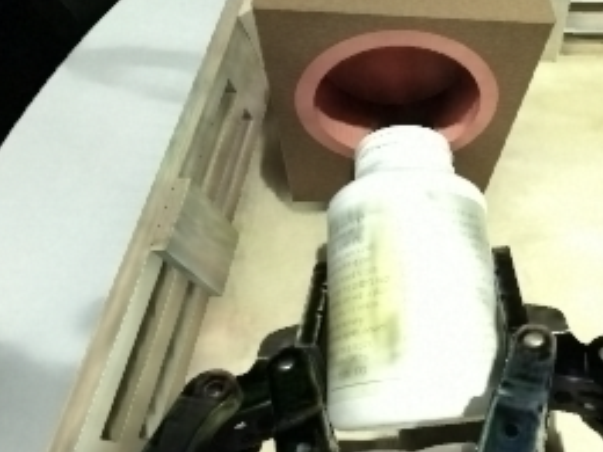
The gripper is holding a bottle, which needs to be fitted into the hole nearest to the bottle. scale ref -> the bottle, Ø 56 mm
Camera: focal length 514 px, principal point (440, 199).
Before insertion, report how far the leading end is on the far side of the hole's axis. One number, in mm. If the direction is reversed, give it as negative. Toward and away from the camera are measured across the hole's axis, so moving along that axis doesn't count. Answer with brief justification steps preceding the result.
Leading end at (403, 150), hole at (398, 108)
Gap along the axis ≈ 2.5 mm
Pushed straight in, it lands at (402, 145)
Its miss has a component of 37.1 px away from the camera
Scale that way ≈ 1.72 px/mm
Offset = 37.1 / 1.72 = 21.6 mm
=> 21.6
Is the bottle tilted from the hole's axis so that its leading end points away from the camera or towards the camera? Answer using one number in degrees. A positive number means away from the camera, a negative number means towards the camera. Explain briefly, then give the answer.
Leading end at (403, 150)
50 mm back along its center line: (411, 278)
If it were straight, that would be at (411, 275)
The difference has a component of 4.3 px away from the camera
At about 1.11 px/mm, that's 4.3 / 1.11 = 3.9 mm
Its rear end leans asin(3.9 / 50) = 4° that way, so its leading end points towards the camera
=> -4
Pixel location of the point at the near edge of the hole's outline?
(394, 45)
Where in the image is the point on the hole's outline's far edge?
(401, 155)
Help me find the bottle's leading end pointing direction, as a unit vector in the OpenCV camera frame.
[-0.09, -0.90, 0.43]
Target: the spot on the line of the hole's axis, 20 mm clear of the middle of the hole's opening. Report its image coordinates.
(401, 156)
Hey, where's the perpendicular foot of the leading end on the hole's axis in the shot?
(399, 113)
